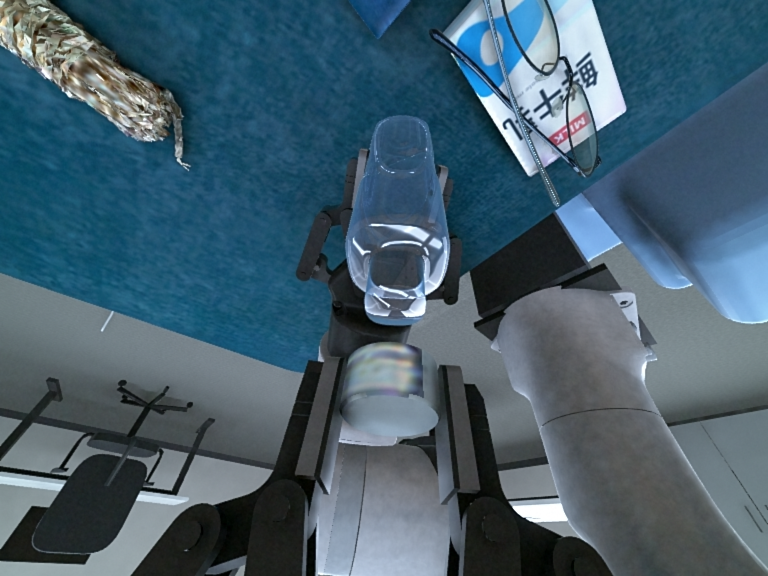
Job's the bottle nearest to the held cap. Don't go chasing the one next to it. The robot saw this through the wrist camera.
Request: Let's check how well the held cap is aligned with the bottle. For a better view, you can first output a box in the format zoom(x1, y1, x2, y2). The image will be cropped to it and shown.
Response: zoom(270, 250, 490, 470)
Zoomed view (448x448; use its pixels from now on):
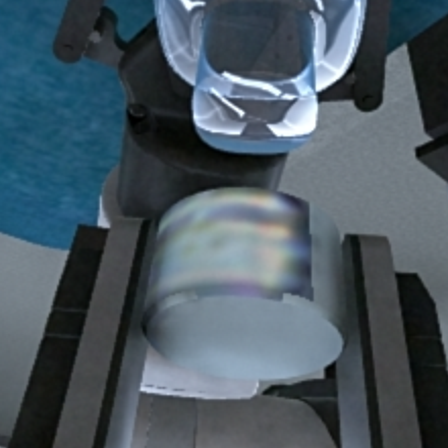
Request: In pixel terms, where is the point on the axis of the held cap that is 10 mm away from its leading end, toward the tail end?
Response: [246, 294]
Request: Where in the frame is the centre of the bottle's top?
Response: [254, 116]
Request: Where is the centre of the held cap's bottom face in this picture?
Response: [248, 242]
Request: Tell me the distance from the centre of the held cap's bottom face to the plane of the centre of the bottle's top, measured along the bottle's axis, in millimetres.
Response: 24
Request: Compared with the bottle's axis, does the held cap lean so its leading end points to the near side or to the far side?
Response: Far side
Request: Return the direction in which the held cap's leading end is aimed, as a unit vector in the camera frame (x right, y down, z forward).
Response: [0.06, -0.69, 0.72]
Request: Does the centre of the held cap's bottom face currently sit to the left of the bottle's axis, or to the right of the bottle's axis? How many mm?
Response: 0 mm
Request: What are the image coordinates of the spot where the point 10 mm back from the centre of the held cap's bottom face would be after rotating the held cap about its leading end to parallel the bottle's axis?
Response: [246, 296]
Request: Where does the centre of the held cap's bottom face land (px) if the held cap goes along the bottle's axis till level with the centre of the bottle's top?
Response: [253, 136]
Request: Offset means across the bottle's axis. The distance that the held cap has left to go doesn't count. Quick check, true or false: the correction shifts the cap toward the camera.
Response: True
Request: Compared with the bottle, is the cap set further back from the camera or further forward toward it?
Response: Further back
